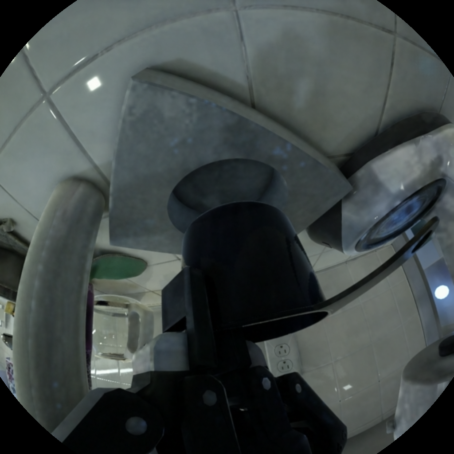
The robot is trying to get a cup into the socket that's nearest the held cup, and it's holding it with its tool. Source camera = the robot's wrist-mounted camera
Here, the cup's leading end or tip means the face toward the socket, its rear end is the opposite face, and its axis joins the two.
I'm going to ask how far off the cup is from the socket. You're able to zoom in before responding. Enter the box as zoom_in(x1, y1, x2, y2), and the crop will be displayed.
zoom_in(80, 90, 360, 370)
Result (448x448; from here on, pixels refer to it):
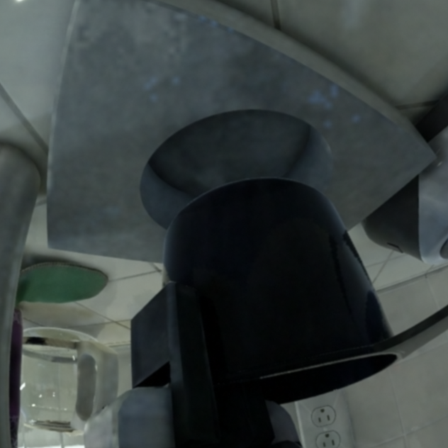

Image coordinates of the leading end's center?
(252, 240)

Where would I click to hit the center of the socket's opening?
(239, 191)

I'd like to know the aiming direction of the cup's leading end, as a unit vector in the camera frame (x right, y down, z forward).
[-0.13, -0.74, 0.66]

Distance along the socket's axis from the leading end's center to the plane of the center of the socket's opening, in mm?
15.8 mm

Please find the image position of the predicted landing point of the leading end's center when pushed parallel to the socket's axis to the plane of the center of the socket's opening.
(245, 208)

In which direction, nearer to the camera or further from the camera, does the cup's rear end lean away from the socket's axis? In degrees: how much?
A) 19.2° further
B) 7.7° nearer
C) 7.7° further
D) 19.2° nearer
B

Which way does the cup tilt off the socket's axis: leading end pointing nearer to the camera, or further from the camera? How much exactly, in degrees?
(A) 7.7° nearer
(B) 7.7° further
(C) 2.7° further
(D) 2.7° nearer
B

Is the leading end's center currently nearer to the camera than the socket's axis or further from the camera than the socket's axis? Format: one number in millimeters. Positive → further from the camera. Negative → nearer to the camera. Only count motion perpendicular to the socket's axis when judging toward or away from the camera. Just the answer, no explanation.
12.7

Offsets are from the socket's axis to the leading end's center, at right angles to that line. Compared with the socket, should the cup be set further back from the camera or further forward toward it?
Further forward
